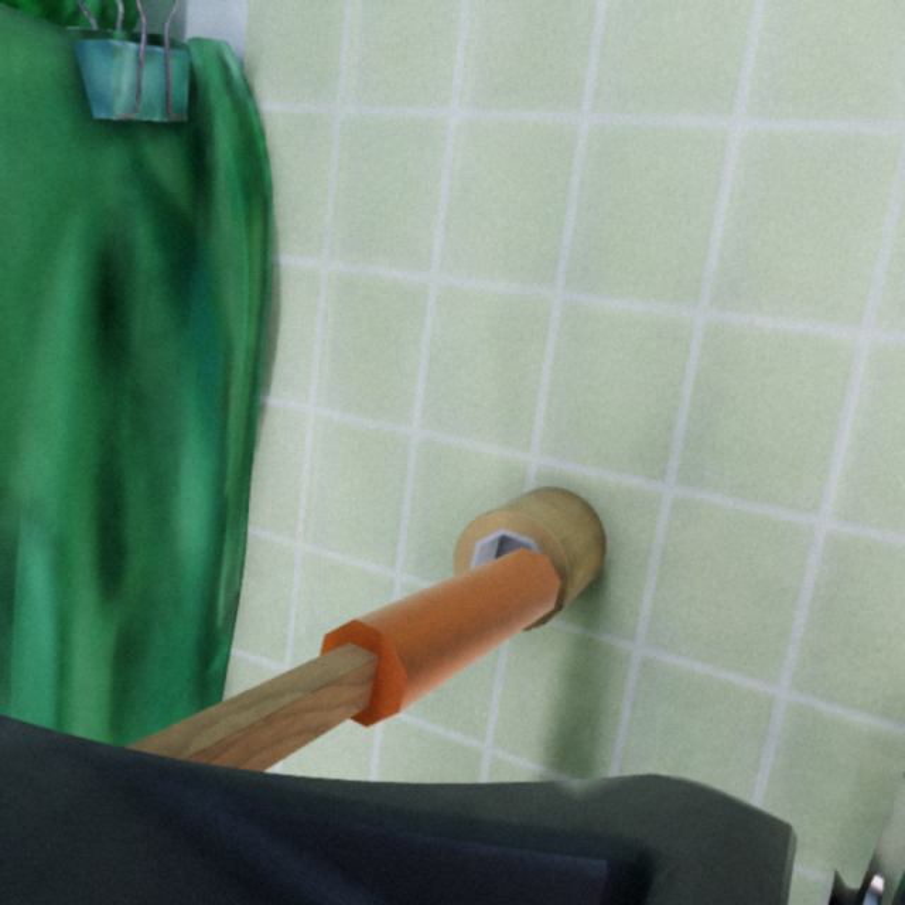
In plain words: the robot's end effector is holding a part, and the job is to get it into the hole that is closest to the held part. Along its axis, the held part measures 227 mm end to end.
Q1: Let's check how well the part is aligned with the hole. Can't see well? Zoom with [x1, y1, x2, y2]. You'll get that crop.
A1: [410, 470, 700, 760]
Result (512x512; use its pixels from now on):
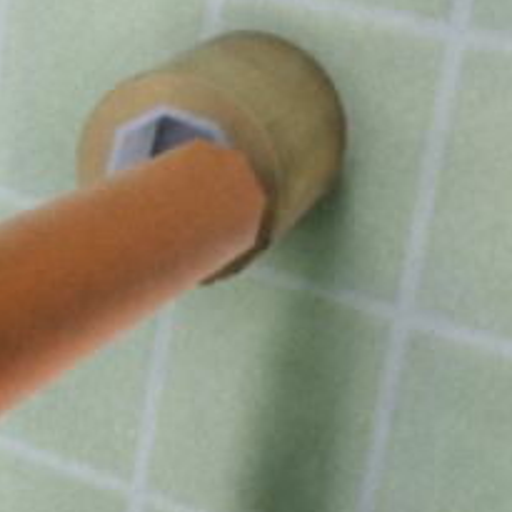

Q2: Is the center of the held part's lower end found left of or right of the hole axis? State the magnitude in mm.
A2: 9 mm right

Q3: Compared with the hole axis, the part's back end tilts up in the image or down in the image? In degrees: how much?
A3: 5.0° up

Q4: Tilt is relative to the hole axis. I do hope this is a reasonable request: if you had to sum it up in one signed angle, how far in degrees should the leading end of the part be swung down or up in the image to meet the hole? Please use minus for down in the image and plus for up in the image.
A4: +5.0°

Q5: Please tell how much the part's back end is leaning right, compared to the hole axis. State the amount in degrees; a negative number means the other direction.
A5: -0.2

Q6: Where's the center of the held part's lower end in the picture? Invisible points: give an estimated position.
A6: (206, 201)

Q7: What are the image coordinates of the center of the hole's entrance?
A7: (174, 180)

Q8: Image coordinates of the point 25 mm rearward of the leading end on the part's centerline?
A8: (132, 241)

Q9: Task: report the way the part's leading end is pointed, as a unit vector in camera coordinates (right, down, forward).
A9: [0.44, -0.05, 0.90]

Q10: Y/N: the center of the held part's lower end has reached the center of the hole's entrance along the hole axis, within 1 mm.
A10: no

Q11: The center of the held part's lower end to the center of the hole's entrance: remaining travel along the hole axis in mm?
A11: 9 mm

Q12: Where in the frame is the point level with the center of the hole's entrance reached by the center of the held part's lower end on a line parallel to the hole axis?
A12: (230, 182)
